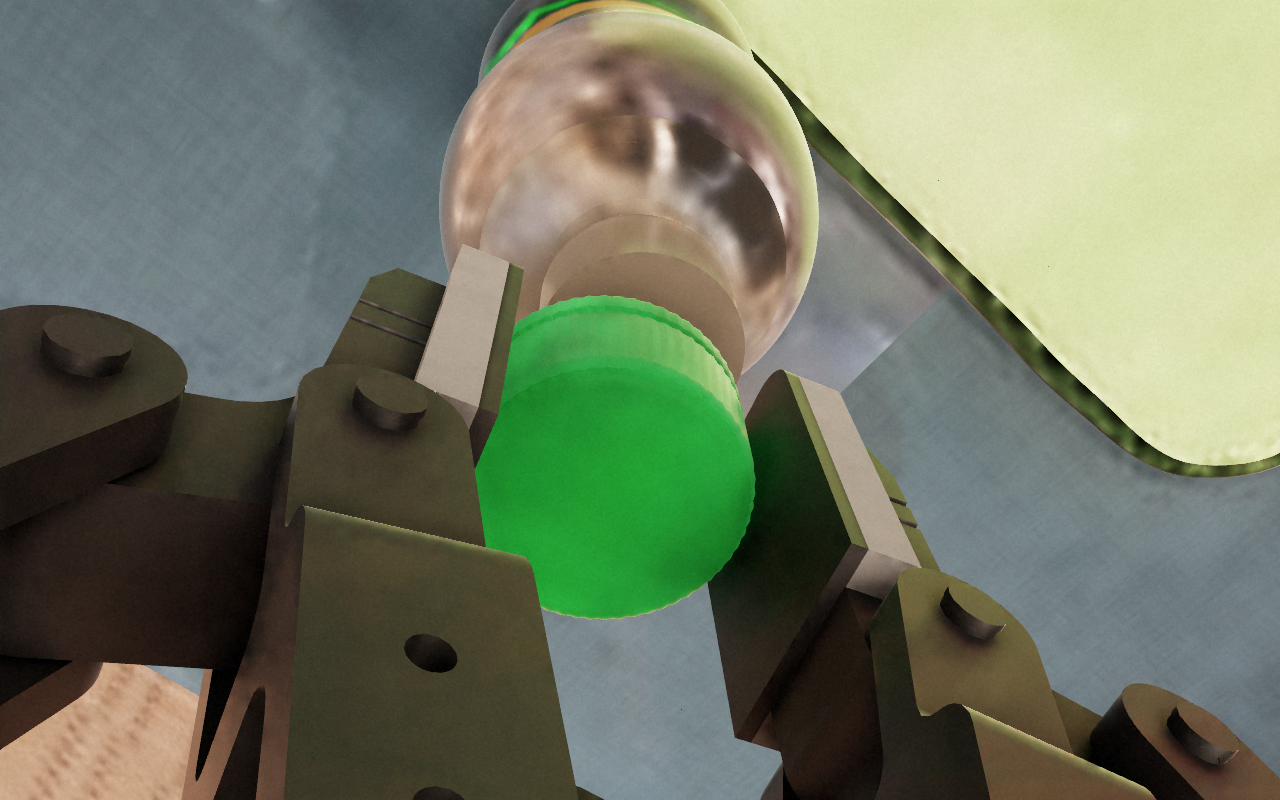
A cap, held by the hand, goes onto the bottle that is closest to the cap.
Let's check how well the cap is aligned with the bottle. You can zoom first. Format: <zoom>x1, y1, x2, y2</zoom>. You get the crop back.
<zoom>430, 190, 960, 720</zoom>
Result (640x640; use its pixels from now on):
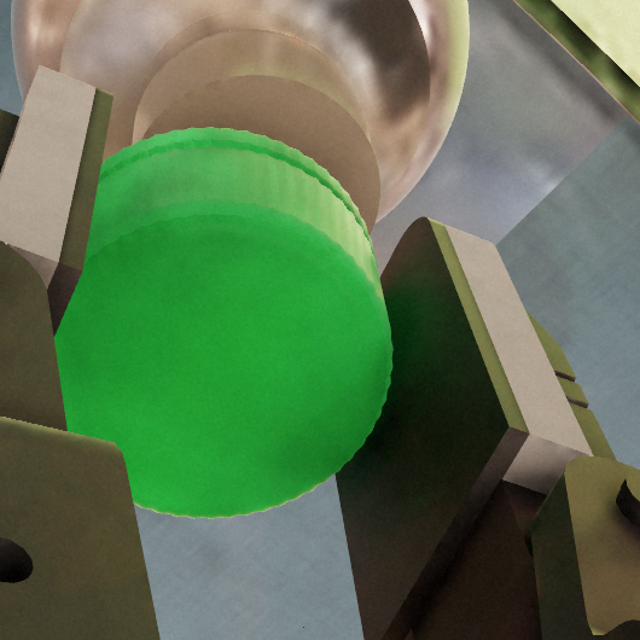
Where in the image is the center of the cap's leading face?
[209, 280]
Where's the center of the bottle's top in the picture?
[254, 195]
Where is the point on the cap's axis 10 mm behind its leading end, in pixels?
[211, 332]
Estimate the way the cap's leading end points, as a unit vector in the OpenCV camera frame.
[-0.05, -0.43, 0.90]
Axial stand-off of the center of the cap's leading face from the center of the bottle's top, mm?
14.6 mm
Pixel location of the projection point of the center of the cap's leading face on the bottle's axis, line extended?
[259, 259]
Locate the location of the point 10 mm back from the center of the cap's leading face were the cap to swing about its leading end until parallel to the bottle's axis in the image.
[209, 333]
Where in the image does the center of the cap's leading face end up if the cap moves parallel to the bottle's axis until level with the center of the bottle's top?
[208, 214]
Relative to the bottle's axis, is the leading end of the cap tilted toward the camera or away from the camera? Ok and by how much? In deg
1° away
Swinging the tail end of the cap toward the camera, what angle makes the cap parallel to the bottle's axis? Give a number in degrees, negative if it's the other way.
-1
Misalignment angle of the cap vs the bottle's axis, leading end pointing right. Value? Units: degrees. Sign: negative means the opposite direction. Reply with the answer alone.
-1
